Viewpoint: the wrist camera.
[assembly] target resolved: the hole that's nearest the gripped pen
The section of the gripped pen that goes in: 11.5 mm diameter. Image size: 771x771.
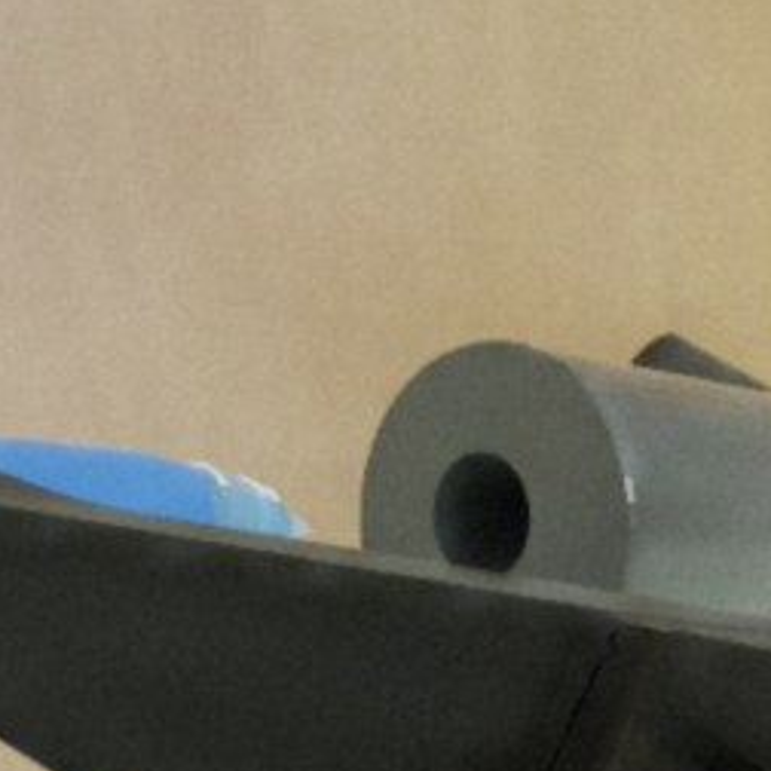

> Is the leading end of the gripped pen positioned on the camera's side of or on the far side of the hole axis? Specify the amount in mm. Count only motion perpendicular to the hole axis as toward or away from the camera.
Far side, 6.1 mm

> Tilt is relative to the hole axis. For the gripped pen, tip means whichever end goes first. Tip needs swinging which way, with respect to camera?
Toward the camera.

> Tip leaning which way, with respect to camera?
Away from the camera.
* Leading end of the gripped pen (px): (306, 528)
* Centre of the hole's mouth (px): (479, 515)
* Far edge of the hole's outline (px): (432, 513)
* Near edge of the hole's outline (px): (530, 517)
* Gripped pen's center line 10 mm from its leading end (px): (239, 524)
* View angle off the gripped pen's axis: 38.4 degrees
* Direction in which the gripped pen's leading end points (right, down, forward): [0.63, 0.22, 0.74]
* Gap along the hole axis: 18.6 mm
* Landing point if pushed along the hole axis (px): (436, 533)
